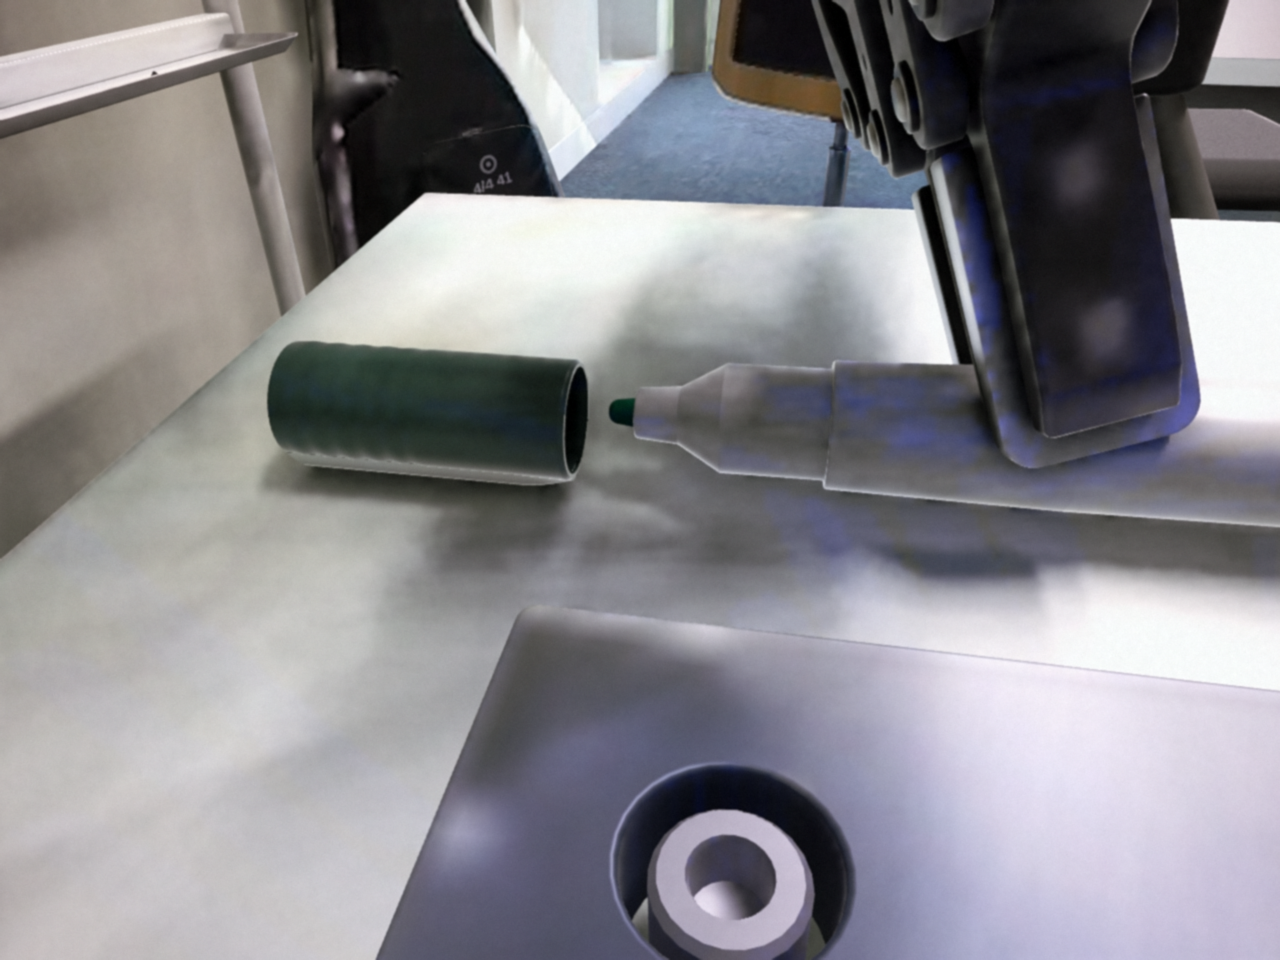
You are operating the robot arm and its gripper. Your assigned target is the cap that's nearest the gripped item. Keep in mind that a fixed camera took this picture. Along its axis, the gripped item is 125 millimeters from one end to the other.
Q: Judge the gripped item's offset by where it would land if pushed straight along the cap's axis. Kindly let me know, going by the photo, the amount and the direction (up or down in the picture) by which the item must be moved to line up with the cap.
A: Down, 1.7 mm
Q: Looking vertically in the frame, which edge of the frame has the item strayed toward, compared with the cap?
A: The top edge
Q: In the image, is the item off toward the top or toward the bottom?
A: Top
